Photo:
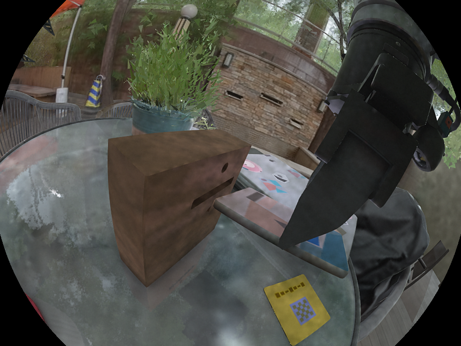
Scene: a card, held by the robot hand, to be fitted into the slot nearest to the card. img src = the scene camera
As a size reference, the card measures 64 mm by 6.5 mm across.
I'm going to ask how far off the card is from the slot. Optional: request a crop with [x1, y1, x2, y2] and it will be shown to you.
[180, 110, 400, 330]
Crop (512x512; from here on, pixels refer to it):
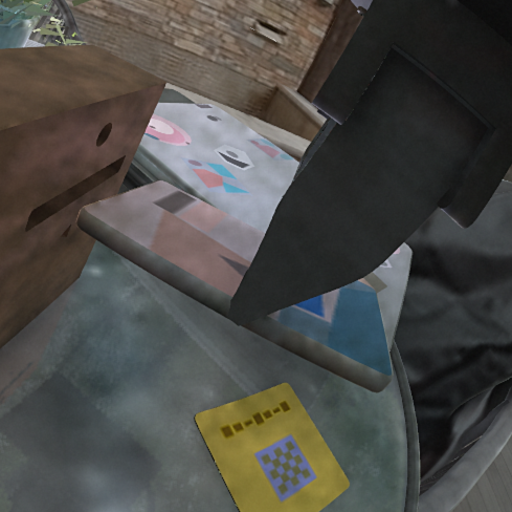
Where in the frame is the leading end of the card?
[123, 197]
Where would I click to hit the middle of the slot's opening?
[83, 187]
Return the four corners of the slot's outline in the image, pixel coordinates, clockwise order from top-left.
[30, 211], [126, 154], [118, 171], [24, 233]
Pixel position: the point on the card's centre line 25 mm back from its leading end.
[180, 229]
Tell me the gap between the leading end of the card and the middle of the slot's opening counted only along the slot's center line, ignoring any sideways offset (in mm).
14.2
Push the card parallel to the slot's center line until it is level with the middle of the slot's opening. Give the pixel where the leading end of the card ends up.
[93, 178]
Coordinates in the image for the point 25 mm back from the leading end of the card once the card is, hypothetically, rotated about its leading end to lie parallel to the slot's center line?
[179, 232]
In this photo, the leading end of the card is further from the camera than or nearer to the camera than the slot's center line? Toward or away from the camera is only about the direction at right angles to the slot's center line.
Further
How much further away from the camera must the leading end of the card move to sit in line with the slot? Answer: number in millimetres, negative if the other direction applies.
-3.5
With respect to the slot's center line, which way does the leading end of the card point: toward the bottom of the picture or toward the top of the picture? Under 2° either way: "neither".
Down
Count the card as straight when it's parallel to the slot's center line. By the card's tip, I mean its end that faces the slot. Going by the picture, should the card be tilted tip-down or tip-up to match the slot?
tip-up
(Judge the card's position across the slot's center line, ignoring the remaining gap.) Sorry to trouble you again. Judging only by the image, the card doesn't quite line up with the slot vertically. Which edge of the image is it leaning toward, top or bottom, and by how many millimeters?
Top, 5.1 mm
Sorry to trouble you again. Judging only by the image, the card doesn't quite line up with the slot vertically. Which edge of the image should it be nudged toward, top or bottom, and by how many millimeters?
Bottom, 5.1 mm
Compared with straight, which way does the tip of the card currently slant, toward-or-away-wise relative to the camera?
Away from the camera
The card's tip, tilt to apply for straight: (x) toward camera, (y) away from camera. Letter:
x
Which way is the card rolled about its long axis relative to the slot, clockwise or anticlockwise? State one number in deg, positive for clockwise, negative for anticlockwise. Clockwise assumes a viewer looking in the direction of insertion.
8
